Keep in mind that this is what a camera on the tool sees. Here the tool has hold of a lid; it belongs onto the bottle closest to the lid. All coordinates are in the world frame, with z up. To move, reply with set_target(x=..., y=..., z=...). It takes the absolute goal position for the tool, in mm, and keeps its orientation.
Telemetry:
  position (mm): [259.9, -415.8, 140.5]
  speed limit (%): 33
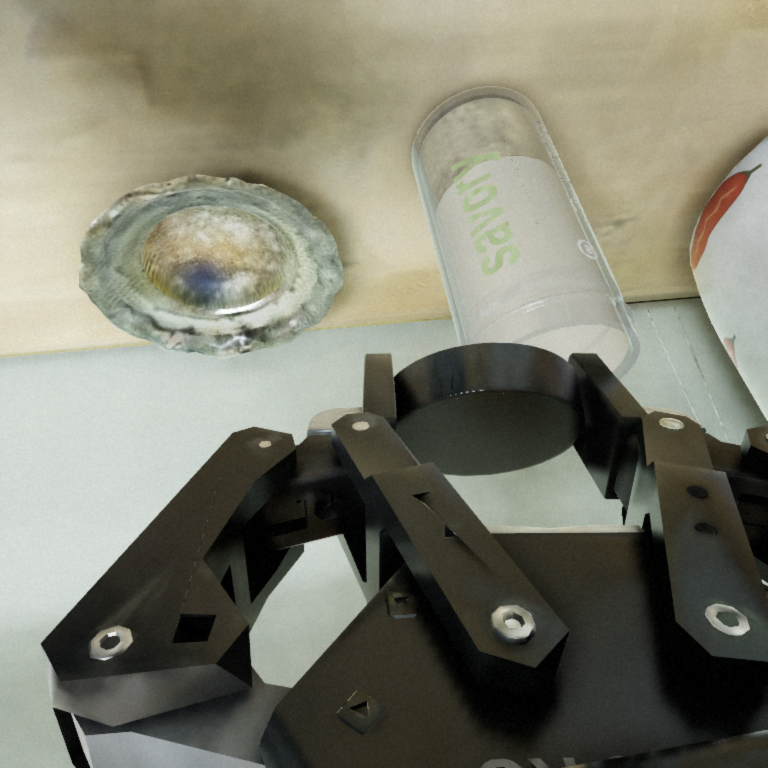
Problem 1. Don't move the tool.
set_target(x=259.9, y=-415.8, z=140.5)
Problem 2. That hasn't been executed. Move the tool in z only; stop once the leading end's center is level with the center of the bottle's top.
set_target(x=259.9, y=-415.8, z=135.2)
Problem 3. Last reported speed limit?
33%
